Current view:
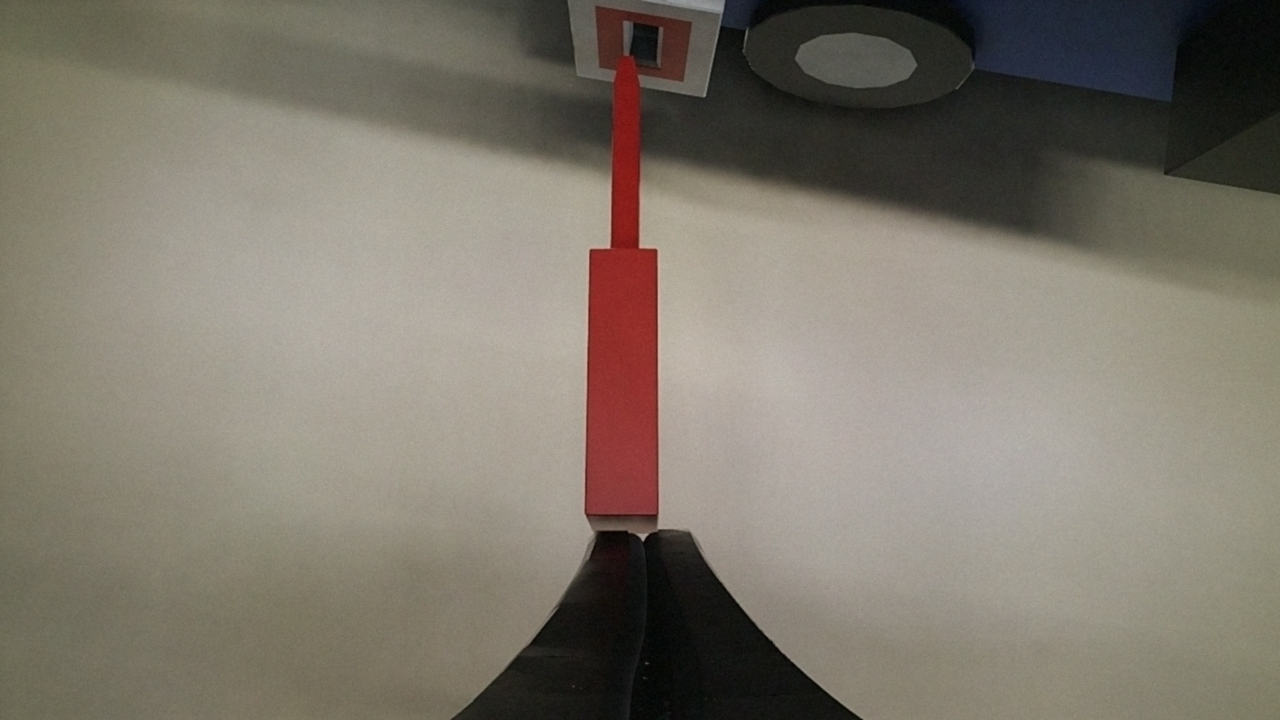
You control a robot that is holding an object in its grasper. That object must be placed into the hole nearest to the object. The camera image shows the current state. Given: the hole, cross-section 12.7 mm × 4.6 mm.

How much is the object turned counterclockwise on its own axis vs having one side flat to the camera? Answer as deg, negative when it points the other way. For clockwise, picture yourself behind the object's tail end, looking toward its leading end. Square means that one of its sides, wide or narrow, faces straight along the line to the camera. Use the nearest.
1
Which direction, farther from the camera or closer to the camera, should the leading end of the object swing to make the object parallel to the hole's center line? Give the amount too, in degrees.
12° closer
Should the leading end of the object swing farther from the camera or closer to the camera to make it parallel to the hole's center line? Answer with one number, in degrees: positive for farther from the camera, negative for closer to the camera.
-12
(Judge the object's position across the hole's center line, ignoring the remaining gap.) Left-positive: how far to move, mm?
-1.7 mm
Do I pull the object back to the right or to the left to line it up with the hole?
right
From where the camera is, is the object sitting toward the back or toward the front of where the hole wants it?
back
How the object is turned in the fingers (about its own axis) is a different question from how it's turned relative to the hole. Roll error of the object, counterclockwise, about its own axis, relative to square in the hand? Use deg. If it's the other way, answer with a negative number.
1
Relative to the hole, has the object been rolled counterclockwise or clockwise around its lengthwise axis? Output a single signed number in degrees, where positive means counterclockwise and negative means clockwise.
3
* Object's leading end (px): (627, 65)
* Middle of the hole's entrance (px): (642, 45)
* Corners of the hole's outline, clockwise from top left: (626, 22), (660, 28), (656, 66), (626, 60)
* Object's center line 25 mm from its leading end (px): (626, 211)
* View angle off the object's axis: 56°
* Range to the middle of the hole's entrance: 15.4 cm
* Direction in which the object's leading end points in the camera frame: [0.00, -0.96, 0.30]
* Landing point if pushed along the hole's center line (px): (629, 53)
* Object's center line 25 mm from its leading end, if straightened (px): (598, 219)
